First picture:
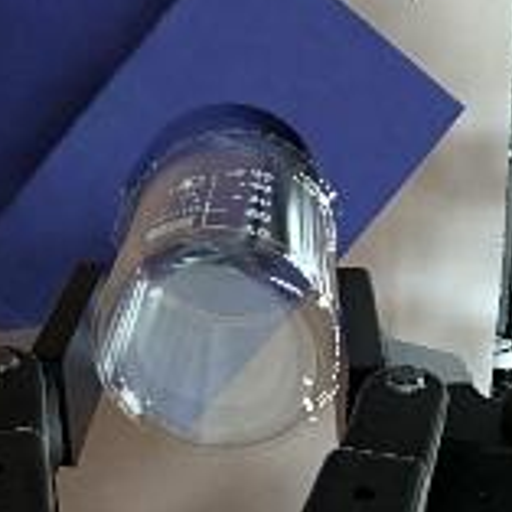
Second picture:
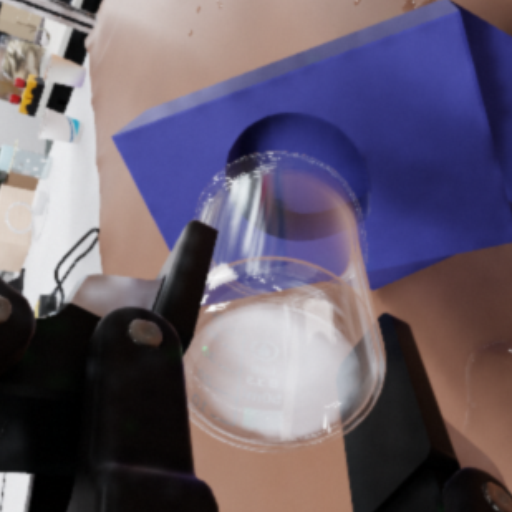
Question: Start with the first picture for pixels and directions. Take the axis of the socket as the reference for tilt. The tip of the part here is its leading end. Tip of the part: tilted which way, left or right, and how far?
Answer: 7° to the right
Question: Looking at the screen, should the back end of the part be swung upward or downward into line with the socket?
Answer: upward
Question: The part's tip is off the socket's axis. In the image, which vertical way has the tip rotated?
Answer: Up
